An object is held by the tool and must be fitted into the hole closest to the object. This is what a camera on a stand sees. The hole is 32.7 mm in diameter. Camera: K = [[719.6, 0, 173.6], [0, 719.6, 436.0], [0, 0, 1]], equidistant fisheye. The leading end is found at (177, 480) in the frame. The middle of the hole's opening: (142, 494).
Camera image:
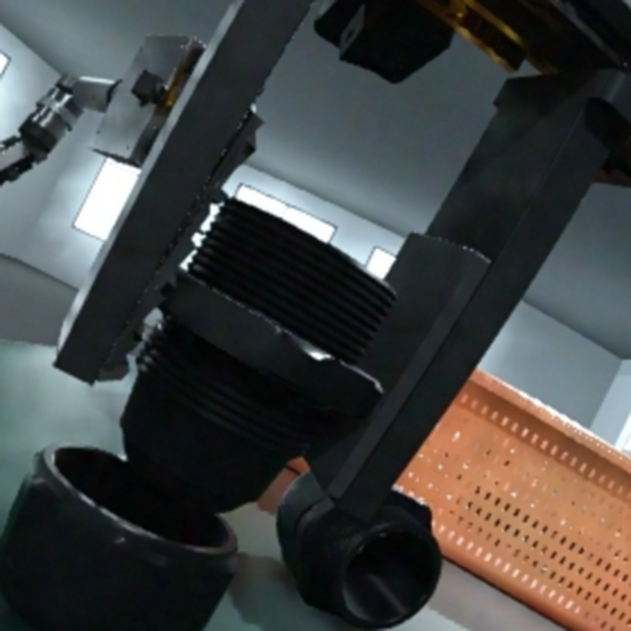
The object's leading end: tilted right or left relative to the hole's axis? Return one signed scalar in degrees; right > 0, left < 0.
-3

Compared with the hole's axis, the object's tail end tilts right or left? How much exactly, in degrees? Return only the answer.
Right, 3 degrees

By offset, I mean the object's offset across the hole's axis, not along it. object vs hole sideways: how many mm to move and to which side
4 mm, left

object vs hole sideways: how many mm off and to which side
4 mm, right

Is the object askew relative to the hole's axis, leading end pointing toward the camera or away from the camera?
Away

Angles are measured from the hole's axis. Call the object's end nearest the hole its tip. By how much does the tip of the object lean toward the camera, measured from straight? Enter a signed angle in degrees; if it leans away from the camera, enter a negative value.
-2°
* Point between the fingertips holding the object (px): (212, 412)
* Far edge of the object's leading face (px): (184, 464)
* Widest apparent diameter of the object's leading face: 131 px
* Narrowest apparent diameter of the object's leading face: 37 px
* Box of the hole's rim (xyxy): [55, 447, 226, 546]
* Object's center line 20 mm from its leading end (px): (235, 379)
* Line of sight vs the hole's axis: 74 degrees
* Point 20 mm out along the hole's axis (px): (194, 392)
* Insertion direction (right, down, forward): [-0.44, 0.88, 0.19]
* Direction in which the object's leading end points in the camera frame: [-0.48, 0.85, 0.23]
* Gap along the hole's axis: 5 mm
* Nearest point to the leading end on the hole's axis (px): (155, 468)
